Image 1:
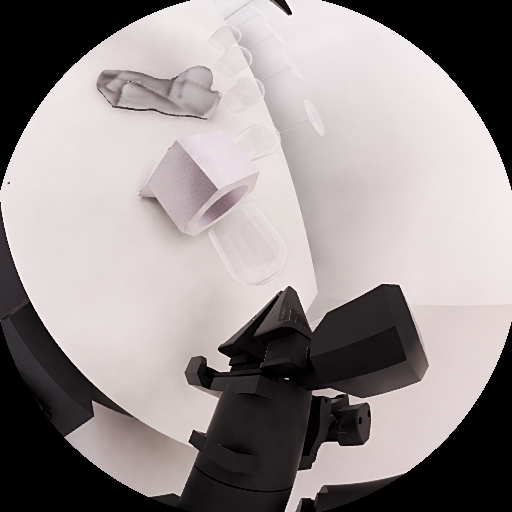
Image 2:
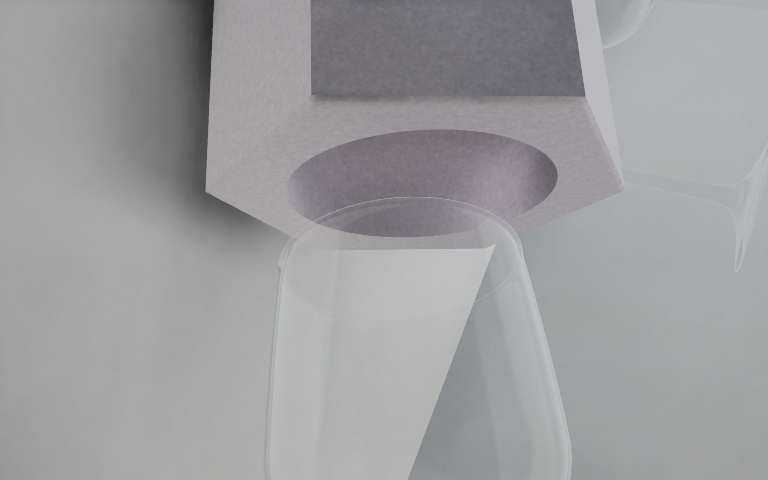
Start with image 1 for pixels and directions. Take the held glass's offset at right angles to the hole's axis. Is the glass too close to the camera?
No.
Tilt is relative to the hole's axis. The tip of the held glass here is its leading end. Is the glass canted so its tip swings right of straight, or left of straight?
Right
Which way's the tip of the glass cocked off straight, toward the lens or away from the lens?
Away
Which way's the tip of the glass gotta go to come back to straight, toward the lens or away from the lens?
Toward
